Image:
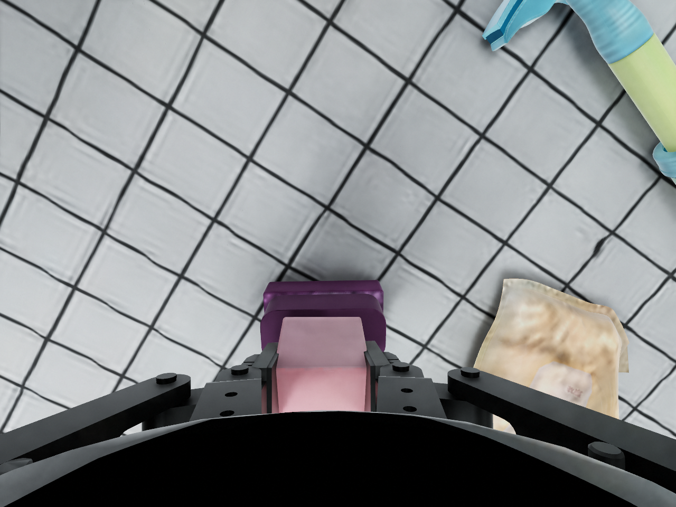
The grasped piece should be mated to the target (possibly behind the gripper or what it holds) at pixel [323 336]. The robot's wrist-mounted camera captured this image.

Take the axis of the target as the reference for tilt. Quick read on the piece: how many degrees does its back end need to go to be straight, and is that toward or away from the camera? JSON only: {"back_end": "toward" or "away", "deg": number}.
{"back_end": "toward", "deg": 8}
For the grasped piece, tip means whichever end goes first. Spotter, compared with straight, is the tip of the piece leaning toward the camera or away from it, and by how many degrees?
Toward the camera, 8°
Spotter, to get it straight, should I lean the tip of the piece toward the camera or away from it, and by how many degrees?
Away from the camera, 8°
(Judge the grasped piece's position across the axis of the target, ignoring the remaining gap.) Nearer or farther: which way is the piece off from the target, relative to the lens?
Nearer
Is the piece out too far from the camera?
No
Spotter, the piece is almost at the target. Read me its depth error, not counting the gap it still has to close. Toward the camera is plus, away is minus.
+1.6 mm
